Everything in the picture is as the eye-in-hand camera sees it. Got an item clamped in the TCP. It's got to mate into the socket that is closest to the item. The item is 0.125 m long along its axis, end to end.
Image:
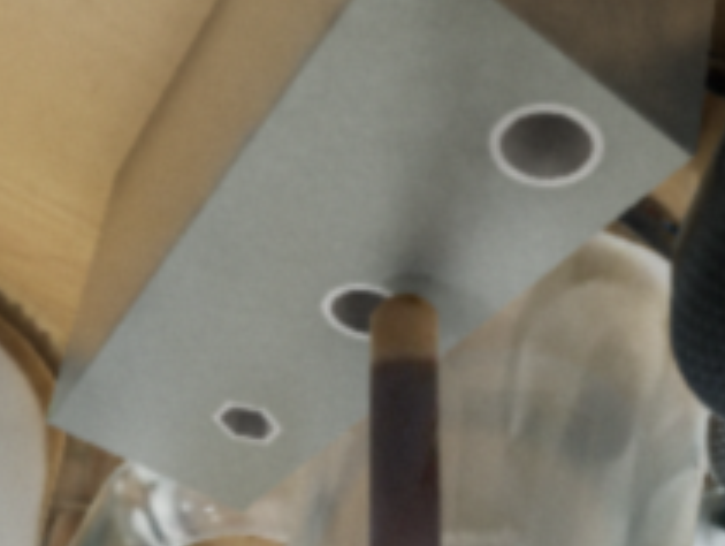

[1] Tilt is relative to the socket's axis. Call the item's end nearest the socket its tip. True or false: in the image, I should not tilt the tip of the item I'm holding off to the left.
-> True
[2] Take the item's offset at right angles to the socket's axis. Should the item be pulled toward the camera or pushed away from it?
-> pushed
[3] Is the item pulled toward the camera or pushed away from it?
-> pulled
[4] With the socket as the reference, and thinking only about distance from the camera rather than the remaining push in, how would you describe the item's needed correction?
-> Further from the camera
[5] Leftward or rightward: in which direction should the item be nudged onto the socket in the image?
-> Leftward
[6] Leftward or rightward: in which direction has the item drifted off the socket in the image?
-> Rightward
